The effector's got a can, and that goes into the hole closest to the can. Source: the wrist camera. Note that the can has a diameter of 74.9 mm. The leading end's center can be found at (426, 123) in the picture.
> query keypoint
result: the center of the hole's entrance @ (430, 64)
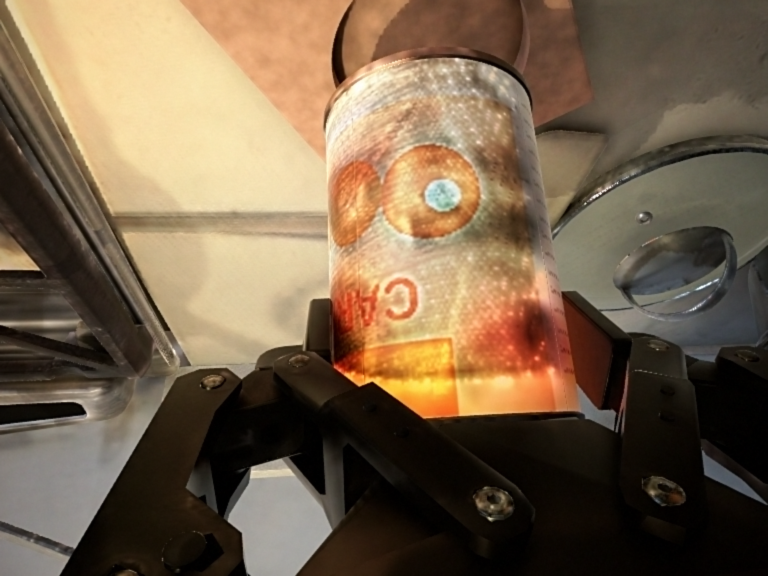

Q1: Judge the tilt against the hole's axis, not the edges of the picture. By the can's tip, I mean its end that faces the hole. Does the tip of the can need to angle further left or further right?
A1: Further left
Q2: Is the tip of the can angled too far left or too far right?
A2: Too far right
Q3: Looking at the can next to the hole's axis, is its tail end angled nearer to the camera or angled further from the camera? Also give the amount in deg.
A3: Further, 17°
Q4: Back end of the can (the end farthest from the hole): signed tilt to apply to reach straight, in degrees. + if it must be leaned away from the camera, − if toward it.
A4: -17°
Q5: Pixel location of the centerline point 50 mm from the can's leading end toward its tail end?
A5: (437, 250)
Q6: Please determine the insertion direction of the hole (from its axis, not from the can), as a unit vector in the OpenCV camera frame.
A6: [-0.08, -0.82, 0.56]
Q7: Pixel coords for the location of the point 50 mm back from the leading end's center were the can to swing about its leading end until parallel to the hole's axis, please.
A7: (447, 225)
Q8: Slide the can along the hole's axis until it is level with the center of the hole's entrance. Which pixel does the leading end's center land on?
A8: (414, 67)
